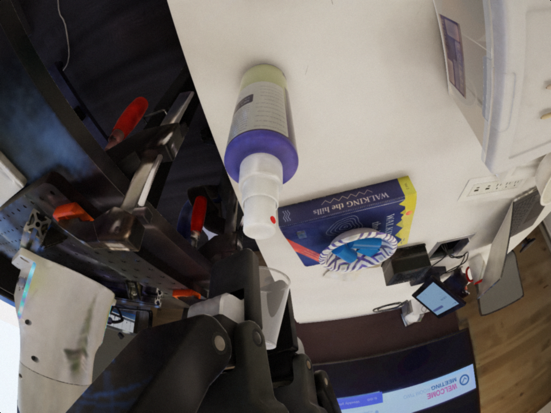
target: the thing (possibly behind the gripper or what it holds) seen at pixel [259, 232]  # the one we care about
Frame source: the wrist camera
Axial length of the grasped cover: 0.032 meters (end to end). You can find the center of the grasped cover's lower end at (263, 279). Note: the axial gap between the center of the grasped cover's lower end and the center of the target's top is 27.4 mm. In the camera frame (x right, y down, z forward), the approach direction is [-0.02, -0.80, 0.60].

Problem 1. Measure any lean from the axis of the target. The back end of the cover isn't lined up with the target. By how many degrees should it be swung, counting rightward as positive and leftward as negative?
+7.9°
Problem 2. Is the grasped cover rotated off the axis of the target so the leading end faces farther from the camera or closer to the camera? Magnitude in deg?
8.1° farther
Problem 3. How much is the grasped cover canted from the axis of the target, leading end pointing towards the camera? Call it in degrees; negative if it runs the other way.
-8.1
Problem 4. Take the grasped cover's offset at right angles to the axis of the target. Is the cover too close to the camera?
Yes.
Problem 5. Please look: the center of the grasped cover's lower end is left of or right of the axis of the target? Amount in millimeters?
2 mm right
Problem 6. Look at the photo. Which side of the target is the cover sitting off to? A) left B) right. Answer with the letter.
B
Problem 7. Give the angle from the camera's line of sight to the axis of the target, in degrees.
59.2
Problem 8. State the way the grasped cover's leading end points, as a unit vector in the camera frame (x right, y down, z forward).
[0.11, -0.70, 0.71]
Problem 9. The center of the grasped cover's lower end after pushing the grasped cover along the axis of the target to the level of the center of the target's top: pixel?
(263, 230)
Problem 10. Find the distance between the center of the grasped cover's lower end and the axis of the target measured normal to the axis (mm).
3
